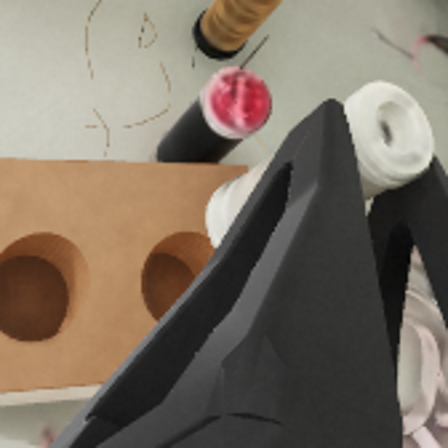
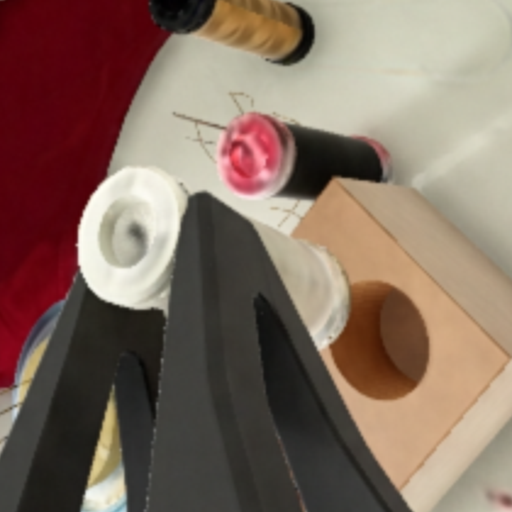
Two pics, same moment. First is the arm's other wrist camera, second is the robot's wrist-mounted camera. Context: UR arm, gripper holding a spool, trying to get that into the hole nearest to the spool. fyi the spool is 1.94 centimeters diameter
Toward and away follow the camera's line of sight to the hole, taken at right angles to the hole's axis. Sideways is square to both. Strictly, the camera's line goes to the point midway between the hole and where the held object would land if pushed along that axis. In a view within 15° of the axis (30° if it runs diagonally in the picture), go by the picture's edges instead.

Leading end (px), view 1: (241, 224)
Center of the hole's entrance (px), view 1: (187, 280)
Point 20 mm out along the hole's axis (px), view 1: (213, 263)
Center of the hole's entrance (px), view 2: (376, 338)
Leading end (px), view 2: (305, 296)
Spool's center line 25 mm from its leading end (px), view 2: (239, 272)
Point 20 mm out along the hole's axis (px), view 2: (329, 346)
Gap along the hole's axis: 25.2 mm
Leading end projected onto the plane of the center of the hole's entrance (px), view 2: (366, 292)
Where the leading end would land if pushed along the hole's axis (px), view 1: (206, 247)
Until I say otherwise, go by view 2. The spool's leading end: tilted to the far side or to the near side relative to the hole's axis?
Far side
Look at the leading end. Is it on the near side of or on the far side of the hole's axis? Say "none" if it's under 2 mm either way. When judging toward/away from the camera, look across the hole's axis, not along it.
none
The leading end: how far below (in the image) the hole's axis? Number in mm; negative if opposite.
-9.0
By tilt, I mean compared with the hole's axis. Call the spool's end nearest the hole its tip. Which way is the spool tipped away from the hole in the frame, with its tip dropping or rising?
dropping
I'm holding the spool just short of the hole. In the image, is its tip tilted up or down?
Down
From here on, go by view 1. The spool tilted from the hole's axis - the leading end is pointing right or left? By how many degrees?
10° left
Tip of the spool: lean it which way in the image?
Right
